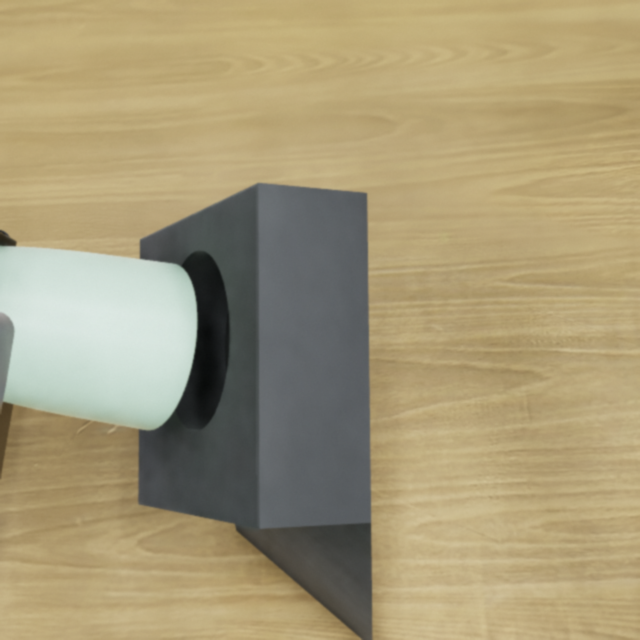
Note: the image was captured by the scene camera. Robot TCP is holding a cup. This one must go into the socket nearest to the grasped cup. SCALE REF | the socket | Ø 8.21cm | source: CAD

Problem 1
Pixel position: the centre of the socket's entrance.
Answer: (195, 340)
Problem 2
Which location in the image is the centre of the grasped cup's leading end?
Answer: (160, 346)
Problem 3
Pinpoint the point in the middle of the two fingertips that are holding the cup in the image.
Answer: (4, 322)
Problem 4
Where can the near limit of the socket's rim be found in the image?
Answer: (229, 340)
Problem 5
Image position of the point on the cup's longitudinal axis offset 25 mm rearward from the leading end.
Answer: (109, 338)
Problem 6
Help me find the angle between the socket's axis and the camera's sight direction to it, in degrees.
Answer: 70
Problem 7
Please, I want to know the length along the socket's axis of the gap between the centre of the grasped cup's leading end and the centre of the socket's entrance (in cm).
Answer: 0.82
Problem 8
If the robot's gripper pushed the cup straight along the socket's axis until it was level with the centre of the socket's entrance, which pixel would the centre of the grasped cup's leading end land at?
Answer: (176, 346)
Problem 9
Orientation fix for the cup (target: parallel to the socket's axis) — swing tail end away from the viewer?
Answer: Yes
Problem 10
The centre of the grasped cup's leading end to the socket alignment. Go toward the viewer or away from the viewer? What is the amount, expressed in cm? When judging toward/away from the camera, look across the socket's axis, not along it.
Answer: 2.46 cm toward
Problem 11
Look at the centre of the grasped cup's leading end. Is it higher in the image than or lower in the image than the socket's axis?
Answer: Lower
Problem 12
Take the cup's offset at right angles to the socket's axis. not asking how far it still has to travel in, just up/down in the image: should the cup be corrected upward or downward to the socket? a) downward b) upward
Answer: b
